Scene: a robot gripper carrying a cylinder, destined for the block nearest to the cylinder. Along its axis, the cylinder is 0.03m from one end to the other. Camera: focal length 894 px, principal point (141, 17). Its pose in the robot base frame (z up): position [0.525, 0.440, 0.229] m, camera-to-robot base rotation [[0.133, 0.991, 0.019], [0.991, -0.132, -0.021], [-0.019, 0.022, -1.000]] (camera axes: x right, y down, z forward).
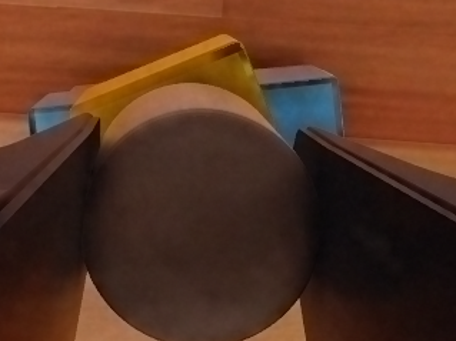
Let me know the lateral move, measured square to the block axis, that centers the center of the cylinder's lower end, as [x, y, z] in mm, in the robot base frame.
[-1.8, 0.3, 0.0]

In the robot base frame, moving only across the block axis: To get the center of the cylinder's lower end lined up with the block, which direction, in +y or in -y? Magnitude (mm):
+y, 0.3 mm

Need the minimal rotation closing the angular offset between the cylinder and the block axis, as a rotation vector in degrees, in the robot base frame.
[0, 0, 0]

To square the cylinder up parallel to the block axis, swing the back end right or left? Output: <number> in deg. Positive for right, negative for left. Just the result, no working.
0

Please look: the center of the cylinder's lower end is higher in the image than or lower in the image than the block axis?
lower

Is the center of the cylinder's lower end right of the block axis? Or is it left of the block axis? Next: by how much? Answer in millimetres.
0.0 mm

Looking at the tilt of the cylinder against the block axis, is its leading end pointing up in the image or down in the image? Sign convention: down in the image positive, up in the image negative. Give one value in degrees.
0

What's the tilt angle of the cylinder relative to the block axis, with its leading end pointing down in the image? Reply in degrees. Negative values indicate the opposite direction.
0

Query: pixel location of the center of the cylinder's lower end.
(189, 177)

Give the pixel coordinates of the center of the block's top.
(188, 160)

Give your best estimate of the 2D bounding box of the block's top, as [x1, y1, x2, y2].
[65, 38, 311, 280]

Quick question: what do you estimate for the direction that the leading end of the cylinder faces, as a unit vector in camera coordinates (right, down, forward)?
[0.01, -0.03, 1.00]

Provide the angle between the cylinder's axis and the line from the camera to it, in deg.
12 degrees

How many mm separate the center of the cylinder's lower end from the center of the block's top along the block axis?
Hard to tell from nearly end-on: roughly 0 to 10 mm. A side view would settle it.

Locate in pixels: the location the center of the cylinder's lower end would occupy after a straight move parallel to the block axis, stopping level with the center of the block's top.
(188, 171)

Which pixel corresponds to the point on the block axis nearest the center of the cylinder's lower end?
(189, 165)

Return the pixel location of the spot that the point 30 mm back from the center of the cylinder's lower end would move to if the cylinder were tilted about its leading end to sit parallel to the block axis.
(198, 228)
